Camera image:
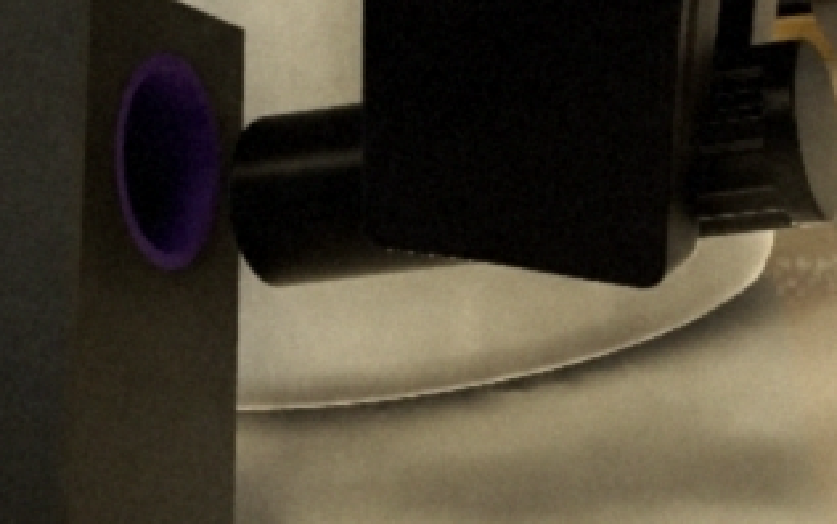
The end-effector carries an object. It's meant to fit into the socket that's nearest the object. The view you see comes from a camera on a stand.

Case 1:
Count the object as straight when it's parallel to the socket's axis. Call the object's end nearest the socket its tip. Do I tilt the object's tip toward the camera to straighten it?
Yes.
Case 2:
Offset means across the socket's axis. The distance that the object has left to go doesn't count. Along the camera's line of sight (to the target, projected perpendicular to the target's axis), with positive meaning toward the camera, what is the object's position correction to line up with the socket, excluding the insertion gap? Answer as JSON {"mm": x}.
{"mm": 6.5}
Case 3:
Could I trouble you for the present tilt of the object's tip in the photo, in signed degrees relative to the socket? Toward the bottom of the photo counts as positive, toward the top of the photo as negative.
+3°
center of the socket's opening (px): (170, 160)
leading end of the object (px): (271, 202)
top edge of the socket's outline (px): (166, 67)
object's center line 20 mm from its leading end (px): (521, 169)
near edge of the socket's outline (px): (123, 162)
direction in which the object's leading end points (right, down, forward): [-0.94, 0.16, 0.30]
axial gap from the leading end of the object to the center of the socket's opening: 4.6 mm
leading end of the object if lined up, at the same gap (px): (229, 155)
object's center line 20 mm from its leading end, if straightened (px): (529, 184)
